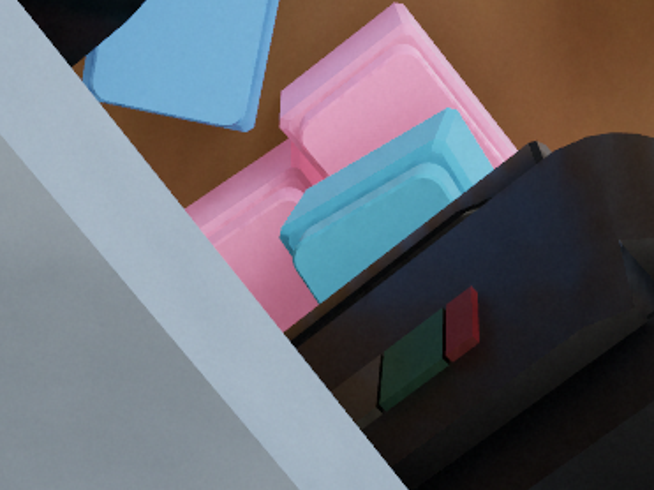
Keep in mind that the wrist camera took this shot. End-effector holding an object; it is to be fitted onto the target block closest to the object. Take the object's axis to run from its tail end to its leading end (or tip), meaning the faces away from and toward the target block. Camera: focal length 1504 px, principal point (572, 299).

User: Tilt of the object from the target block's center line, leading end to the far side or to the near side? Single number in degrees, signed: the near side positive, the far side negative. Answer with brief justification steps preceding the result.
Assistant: Leading end at (471, 296)
10 mm back along its center line: (465, 327)
If it were straight, that would be at (481, 328)
The difference has a component of 5.7 px to the near side
At about 8.6 px/mm, that's 5.7 / 8.6 = 0.7 mm
Its tail end leans asin(0.7 / 10) = 4° that way, so its leading end points to the far side
Answer: -4

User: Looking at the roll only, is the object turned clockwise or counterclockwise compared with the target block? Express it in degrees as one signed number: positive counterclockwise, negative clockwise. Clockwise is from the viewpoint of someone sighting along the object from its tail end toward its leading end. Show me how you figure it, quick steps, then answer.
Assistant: Across its leading end, its midline runs from (397, 337) to (547, 254)
Matched to the target block, that would run from (402, 344) to (542, 247)
So it's rolled about 6° clockwise
Answer: -6

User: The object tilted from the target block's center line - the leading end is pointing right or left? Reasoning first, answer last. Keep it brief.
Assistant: Leading end at (471, 296)
10 mm back along its center line: (465, 327)
If it were straight, that would be at (481, 328)
The difference has a component of 15.6 px left
At about 9.31 px/mm, that's 15.6 / 9.31 = 1.7 mm
Its tail end leans asin(1.7 / 10) = 10° that way, so its leading end points right
Answer: right

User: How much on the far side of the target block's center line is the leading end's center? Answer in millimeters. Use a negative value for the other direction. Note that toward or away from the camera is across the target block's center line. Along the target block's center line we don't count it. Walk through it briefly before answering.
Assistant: Leading end at (471, 296), target block at (448, 209)
Gap along the axis ≈ 13.3 mm
Pushed straight on, it lands at (459, 259)
Its miss has a component of 51.3 px to the far side
Scale that way ≈ 7.84 px/mm
Offset = 51.3 / 7.84 = 6.5 mm
Answer: 6.5
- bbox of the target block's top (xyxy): [288, 41, 596, 363]
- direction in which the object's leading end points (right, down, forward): [0.01, -0.33, 0.94]
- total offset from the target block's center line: 6.6 mm
